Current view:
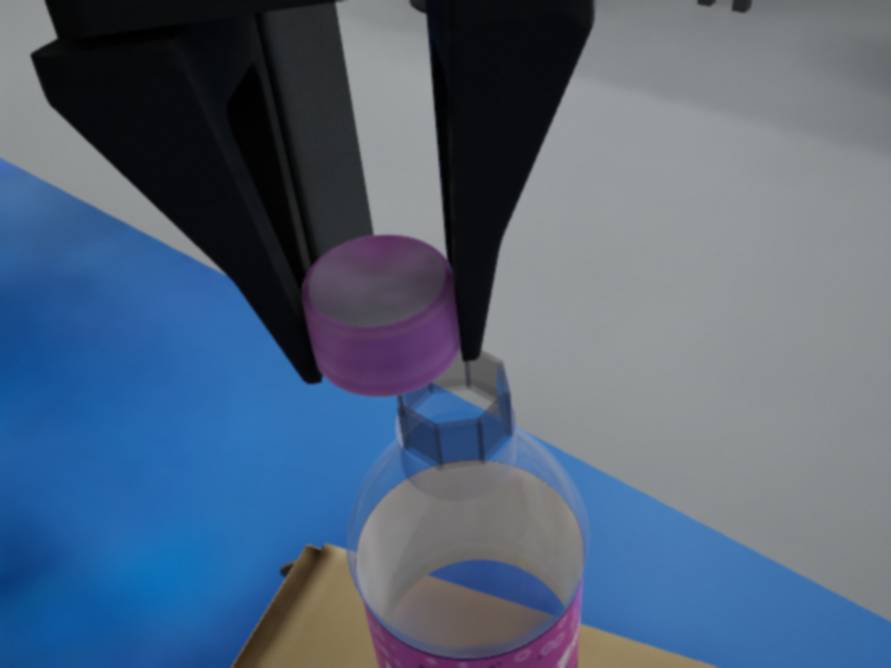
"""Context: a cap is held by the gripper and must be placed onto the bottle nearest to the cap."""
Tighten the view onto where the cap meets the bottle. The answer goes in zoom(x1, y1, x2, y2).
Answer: zoom(180, 130, 540, 490)
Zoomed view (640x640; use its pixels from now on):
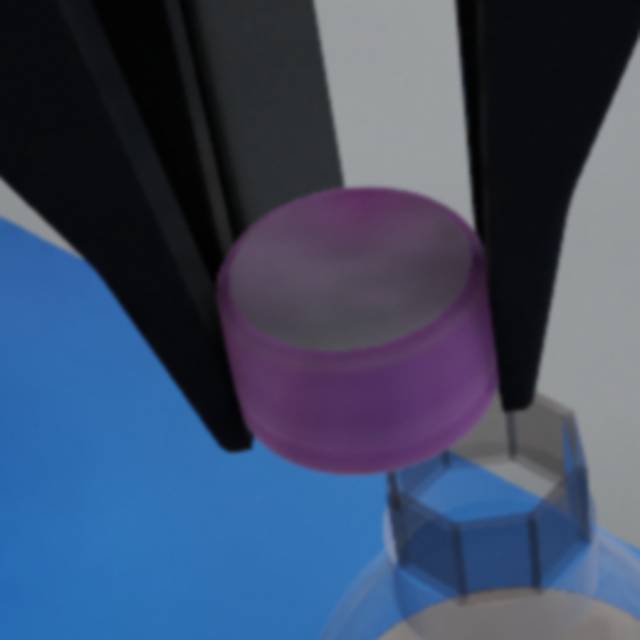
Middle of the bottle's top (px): [482, 451]
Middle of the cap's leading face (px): [368, 376]
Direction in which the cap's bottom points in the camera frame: [0.07, 0.71, 0.70]
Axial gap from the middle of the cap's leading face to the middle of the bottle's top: 8.6 mm
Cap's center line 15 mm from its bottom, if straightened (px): [351, 275]
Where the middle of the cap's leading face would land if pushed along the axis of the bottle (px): [377, 429]
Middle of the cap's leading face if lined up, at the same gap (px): [476, 398]

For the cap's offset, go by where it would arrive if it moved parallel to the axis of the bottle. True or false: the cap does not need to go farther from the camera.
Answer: True

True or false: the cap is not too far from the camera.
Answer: False

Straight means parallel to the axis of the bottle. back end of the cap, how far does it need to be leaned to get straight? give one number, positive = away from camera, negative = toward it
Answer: +2°

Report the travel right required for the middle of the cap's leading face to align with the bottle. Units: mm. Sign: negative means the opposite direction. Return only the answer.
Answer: 11.8

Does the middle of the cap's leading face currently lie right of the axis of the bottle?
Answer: No
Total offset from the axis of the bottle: 13.2 mm
